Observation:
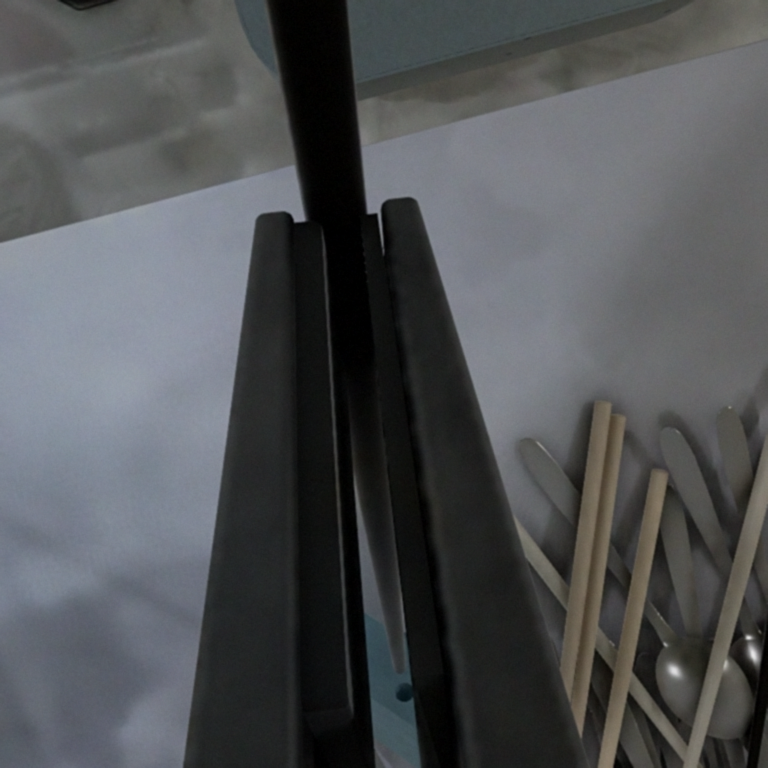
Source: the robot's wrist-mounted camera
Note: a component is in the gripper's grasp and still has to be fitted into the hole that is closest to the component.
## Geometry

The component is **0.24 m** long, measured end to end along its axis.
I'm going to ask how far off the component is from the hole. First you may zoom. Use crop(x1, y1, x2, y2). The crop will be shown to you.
crop(350, 620, 460, 730)
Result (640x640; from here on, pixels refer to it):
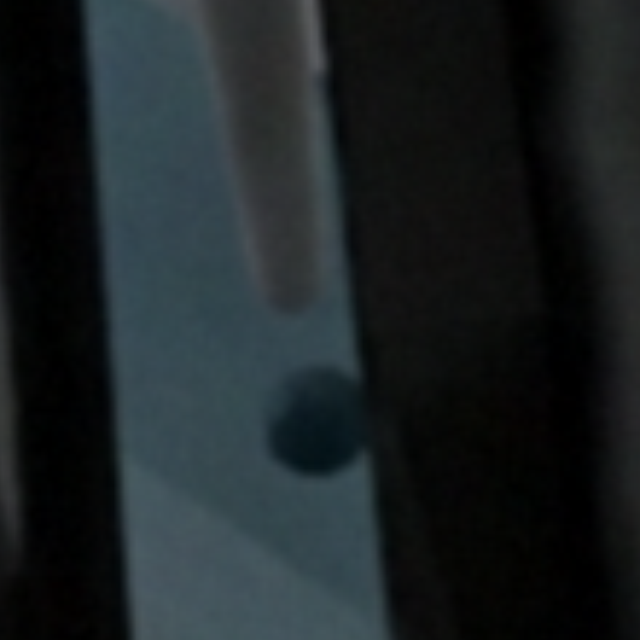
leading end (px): (291, 279)
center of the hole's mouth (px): (316, 420)
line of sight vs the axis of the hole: 25.1 degrees
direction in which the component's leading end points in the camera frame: [0.05, 0.57, 0.82]
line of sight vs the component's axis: 13.3 degrees
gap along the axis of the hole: 19.1 mm
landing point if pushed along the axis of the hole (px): (309, 423)
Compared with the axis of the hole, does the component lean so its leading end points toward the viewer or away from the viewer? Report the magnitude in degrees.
13.4 degrees away
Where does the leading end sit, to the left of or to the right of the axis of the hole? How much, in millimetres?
0.5 mm left
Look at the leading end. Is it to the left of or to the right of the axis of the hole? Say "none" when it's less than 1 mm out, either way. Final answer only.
none
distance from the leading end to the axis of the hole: 0.5 mm
